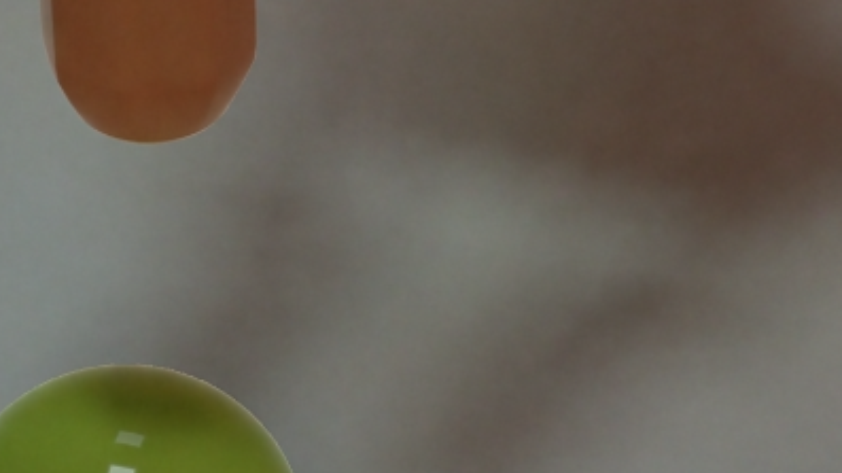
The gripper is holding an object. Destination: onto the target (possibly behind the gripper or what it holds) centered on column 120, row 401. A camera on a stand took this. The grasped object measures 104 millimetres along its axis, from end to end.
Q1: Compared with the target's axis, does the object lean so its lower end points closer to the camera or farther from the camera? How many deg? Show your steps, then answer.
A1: If it were straight, the object would be seen about 54° from end-on
It's seen about 55° from end-on
Its top leans 55 - 54 = 1° farther from the camera, so its lower end points closer to the camera
Final answer: closer, 1°
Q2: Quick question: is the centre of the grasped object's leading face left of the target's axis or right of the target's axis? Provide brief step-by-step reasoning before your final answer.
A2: Lower end at [164, 354], target at [120, 401]
Gap along the axis ≈ 5.1 mm
Pushed straight on, it lands at [165, 398]
Its miss has a component of 45.2 px right
Scale that way ≈ 10.94 px/mm
Offset = 45.2 / 10.94 = 4.1 mm
Final answer: right
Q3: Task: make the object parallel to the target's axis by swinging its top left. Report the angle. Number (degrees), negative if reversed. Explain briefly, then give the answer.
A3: Lower end at [164, 354]
30 mm back along its center line: [151, 73]
If it were straight, that would be at [158, 76]
The difference has a component of 6.5 px left
At about 11.59 px/mm, that's 6.5 / 11.59 = 0.6 mm
Its top leans asin(0.6 / 30) = 1° that way, so its lower end points right
Final answer: -1
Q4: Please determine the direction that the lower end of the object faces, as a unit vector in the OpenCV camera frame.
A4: [-0.03, 0.82, 0.57]
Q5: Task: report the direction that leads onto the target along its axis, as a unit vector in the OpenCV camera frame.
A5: [-0.05, 0.81, 0.58]
